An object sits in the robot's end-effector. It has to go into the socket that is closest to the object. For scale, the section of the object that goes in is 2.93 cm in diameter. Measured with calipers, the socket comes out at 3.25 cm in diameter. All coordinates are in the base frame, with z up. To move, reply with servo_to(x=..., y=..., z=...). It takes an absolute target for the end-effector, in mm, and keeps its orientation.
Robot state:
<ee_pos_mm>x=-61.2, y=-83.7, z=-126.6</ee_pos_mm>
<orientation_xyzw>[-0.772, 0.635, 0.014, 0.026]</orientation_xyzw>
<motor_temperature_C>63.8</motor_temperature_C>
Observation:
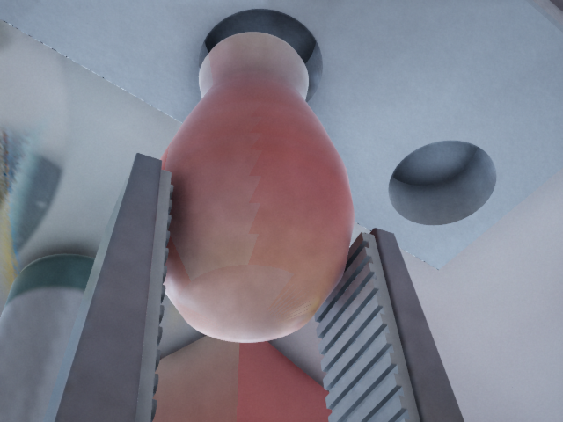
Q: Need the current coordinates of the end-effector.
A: x=-61.2, y=-83.7, z=-126.6
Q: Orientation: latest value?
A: [-0.772, 0.635, 0.014, 0.026]
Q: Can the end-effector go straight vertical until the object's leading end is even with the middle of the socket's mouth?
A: servo_to(x=-61.2, y=-83.7, z=-130.8)
